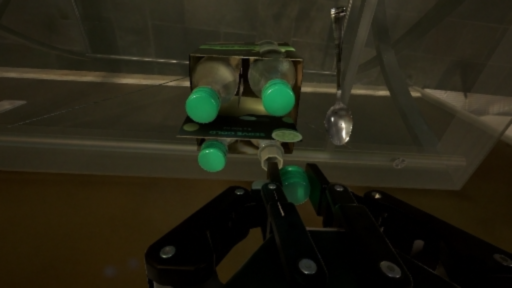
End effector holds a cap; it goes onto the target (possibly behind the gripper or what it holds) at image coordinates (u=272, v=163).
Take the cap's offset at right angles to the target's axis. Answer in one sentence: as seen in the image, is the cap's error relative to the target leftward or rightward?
Its error is rightward.
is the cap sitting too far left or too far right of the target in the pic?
too far right
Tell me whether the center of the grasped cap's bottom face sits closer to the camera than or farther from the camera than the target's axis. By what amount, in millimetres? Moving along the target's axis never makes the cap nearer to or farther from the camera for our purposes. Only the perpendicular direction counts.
Closer, 9 mm
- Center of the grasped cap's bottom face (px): [290, 177]
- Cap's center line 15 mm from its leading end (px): [293, 192]
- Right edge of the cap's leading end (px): [306, 175]
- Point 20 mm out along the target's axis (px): [273, 178]
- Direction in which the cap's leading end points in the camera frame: [-0.01, -0.55, 0.83]
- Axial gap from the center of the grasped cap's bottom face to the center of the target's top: 32 mm
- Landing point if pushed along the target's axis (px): [284, 153]
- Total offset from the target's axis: 16 mm
